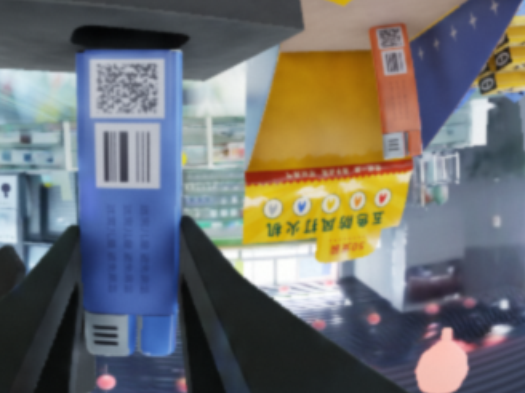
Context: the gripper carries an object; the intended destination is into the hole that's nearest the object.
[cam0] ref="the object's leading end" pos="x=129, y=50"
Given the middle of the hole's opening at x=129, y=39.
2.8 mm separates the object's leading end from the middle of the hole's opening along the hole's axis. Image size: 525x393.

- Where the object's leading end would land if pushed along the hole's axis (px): x=129, y=39

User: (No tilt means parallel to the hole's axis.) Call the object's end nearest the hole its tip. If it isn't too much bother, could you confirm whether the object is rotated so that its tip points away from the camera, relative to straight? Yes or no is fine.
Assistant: No

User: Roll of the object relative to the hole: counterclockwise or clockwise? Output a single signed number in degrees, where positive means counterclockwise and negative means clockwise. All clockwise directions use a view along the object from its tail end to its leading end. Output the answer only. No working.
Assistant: +22.0
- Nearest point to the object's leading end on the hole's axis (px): x=129, y=50
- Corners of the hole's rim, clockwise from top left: x=77, y=23, x=195, y=35, x=172, y=53, x=67, y=44

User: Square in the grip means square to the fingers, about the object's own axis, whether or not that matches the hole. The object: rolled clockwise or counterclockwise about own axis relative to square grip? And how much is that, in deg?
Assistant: Counterclockwise, 5.1 deg
